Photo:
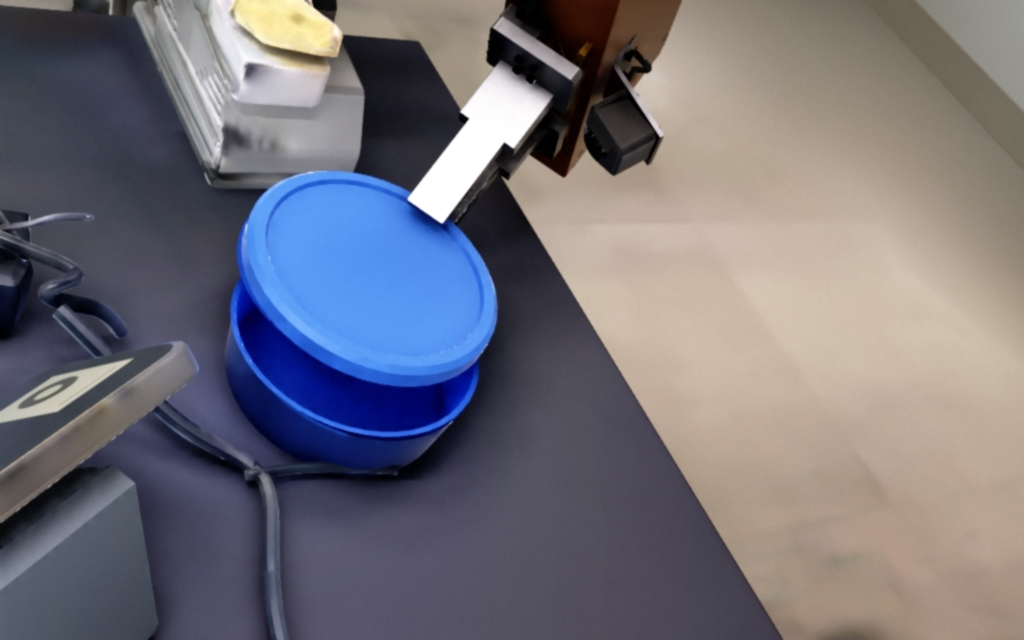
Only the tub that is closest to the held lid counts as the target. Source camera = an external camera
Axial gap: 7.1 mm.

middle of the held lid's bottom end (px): (369, 279)
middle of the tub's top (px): (358, 333)
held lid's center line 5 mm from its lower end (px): (374, 269)
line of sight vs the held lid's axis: 50°
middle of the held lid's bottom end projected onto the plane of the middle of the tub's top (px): (363, 293)
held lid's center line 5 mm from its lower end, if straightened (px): (374, 269)
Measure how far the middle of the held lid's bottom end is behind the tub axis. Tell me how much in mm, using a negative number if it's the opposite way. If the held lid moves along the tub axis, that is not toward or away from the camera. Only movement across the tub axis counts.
20.4
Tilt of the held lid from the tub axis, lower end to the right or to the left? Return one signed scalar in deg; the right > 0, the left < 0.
0
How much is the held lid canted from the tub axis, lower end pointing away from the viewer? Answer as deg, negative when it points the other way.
0
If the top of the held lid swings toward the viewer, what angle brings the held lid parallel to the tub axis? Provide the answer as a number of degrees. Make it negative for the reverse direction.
0
